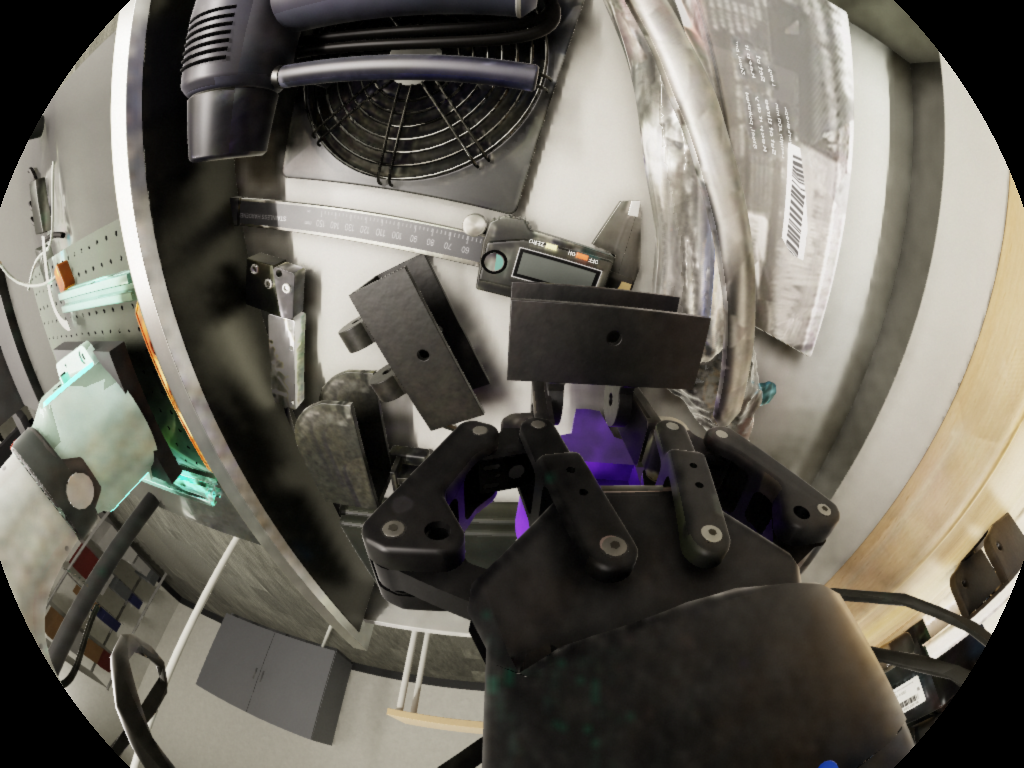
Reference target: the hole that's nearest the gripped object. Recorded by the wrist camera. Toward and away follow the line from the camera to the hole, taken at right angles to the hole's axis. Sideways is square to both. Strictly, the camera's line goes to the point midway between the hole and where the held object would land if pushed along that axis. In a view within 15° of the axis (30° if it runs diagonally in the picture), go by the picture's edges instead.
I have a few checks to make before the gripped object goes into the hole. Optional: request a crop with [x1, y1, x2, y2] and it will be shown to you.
[390, 220, 700, 530]
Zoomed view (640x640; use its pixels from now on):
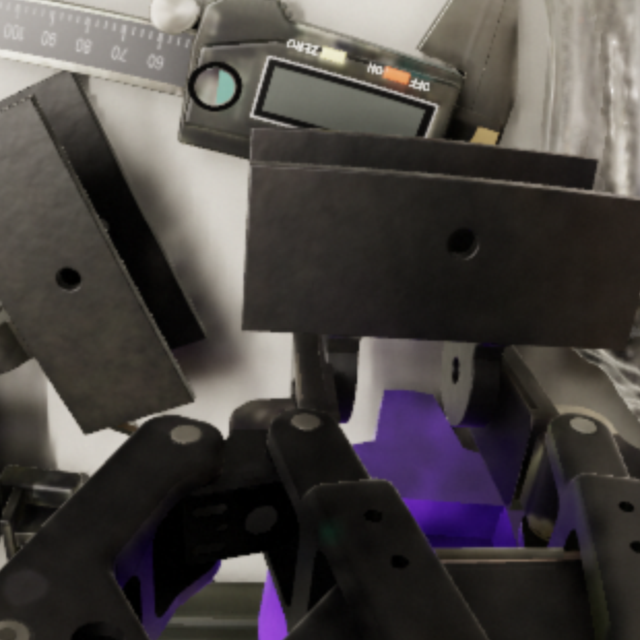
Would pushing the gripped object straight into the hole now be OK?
No. Swing the gripped object's rear end 4° to the right and 3° toward the viewer, pivoting on its leading end. Shift the gripped object 18 mm to the right and 9 mm toward the viewer. Then slide it straight in.
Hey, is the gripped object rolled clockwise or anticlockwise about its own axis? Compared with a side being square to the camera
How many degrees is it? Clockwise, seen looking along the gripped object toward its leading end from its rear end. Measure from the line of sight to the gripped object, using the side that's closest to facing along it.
14° anticlockwise
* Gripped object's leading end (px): (395, 416)
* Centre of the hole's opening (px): (439, 539)
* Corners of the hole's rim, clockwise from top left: (354, 494), (505, 505), (528, 585), (361, 577)
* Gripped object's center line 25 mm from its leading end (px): (412, 312)
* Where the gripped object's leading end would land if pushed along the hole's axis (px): (375, 491)
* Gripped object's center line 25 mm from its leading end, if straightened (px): (420, 317)
